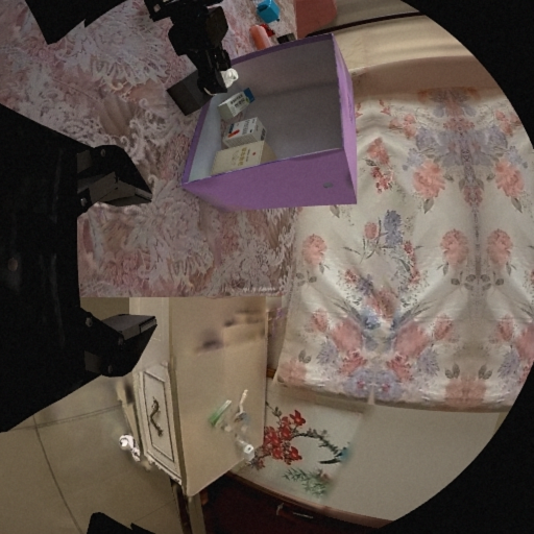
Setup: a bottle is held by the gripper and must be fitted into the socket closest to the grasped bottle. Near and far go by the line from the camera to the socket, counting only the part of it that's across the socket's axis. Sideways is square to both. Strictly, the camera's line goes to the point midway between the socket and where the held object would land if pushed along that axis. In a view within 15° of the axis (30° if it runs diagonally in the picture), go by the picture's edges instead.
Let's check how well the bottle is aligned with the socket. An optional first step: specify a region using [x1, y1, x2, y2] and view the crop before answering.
[170, 30, 280, 140]
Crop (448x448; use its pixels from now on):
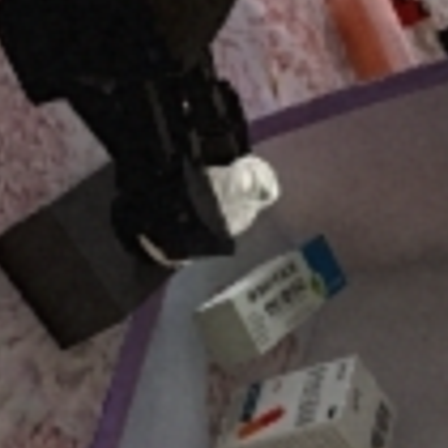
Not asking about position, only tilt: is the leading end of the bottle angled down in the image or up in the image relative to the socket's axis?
down
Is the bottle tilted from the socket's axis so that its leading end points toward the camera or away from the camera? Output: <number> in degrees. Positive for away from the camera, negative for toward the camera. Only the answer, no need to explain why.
2
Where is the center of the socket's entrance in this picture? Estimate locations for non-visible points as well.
x=141, y=226
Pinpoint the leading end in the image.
x=161, y=238
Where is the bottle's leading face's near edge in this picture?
x=142, y=248
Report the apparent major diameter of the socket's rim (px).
81 px
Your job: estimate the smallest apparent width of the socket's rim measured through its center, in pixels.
51 px
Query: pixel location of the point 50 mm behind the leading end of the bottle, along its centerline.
x=251, y=183
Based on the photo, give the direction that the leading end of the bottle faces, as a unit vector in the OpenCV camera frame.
[-0.80, 0.03, 0.60]
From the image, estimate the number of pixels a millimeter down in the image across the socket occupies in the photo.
2.3
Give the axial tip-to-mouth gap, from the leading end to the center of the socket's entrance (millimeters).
3.4 mm
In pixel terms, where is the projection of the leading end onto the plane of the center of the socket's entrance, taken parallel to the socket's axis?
x=155, y=241
